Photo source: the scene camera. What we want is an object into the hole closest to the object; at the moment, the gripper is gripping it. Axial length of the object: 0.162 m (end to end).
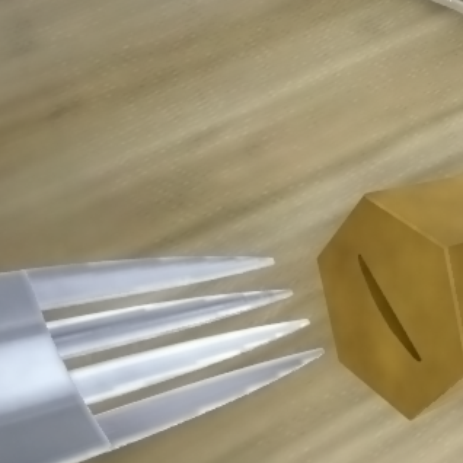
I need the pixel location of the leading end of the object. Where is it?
[300, 305]

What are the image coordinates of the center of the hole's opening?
[386, 310]

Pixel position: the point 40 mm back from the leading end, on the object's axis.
[26, 374]

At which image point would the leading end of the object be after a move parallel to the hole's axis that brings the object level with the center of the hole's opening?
[397, 277]

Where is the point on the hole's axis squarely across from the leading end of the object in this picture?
[291, 341]

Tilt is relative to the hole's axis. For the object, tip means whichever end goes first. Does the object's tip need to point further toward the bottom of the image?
No

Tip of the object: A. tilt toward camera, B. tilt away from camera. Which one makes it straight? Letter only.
A

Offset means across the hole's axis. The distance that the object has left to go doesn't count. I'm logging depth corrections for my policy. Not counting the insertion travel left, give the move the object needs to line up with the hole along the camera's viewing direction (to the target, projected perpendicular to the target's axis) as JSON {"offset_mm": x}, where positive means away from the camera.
{"offset_mm": 6}

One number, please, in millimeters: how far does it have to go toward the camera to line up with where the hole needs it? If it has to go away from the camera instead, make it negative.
-6 mm
